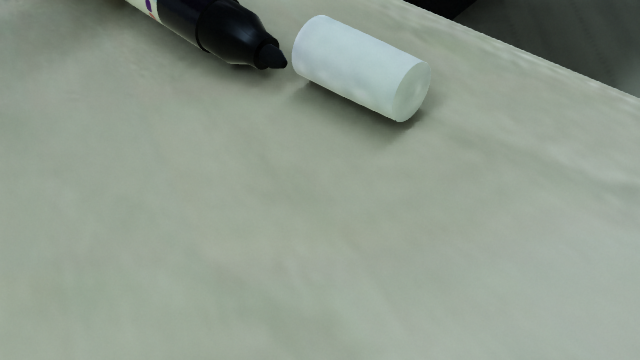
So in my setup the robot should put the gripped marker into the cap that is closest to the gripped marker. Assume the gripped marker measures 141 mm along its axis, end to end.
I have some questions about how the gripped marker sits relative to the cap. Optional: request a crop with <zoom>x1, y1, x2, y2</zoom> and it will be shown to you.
<zoom>150, 0, 350, 200</zoom>
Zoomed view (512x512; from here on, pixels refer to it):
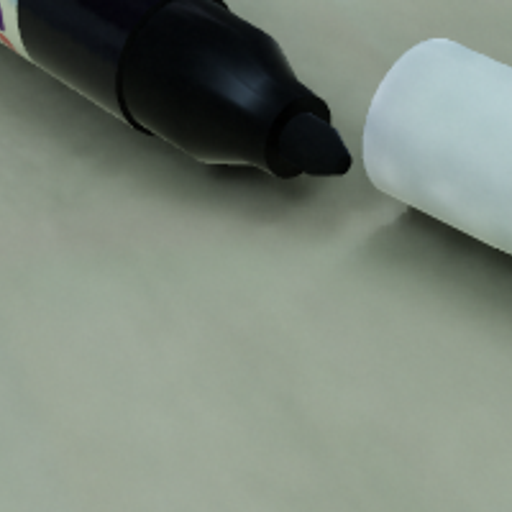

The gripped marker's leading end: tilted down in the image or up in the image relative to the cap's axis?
down

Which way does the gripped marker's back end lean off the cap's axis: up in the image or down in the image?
up
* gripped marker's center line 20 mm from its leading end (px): [201, 78]
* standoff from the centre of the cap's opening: 2 mm
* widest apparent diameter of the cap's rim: 161 px
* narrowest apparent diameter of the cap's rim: 91 px

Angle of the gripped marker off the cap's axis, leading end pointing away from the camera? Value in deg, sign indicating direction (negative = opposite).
-1
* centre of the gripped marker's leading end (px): [347, 166]
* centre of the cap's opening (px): [418, 117]
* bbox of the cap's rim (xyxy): [364, 40, 470, 192]
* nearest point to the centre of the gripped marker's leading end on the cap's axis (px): [400, 108]
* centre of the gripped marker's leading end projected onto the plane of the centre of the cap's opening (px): [365, 176]
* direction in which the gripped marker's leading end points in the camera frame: [0.70, 0.50, -0.50]
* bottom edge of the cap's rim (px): [384, 190]

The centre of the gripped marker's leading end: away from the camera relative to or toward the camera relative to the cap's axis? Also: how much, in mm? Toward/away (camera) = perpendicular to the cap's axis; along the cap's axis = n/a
toward, 3 mm
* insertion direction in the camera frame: [0.75, 0.45, -0.49]
